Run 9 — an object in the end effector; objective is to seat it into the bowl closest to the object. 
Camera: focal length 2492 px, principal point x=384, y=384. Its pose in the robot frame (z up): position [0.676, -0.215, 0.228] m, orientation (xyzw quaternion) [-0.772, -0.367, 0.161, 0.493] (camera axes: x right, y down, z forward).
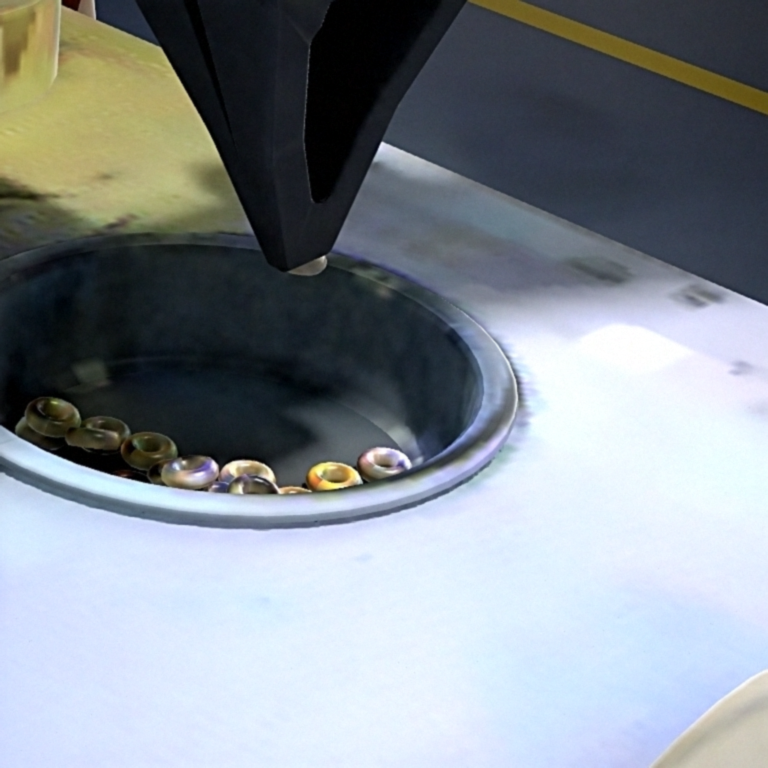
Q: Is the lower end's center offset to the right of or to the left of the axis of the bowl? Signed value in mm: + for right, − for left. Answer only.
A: +13.1
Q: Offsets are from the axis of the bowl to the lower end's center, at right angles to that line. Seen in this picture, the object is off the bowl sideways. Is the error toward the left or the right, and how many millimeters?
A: Toward the right, 13.1 mm
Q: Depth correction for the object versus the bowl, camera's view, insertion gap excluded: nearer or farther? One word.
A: nearer
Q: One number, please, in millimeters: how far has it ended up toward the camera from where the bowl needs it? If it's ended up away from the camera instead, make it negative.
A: -12.9 mm
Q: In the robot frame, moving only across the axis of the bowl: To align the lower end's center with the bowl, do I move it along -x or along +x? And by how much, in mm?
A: +x, 0.4 mm
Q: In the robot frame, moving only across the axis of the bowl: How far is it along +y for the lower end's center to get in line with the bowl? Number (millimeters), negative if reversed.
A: -18.4
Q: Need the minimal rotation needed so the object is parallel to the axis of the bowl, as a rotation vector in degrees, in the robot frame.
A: [8, 1, 0]
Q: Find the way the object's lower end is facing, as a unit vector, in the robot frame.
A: [0.02, -0.13, -0.99]
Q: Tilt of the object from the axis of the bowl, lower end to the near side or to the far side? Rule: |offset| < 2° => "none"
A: Near side
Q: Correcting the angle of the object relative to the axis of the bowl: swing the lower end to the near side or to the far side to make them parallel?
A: Far side
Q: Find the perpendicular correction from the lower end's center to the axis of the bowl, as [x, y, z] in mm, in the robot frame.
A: [0.4, -18.4, 0.0]
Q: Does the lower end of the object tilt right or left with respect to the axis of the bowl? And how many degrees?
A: Left, 5°
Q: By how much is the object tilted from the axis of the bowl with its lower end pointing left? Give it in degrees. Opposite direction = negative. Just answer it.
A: +5
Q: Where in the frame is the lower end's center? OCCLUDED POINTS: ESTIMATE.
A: x=296, y=266
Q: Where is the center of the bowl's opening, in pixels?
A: x=220, y=357
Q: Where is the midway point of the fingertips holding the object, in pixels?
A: x=299, y=263
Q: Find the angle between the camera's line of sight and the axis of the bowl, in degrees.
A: 63°
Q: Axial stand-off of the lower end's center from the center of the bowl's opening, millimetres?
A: 15.1 mm
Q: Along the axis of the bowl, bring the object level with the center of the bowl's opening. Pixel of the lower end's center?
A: x=289, y=334
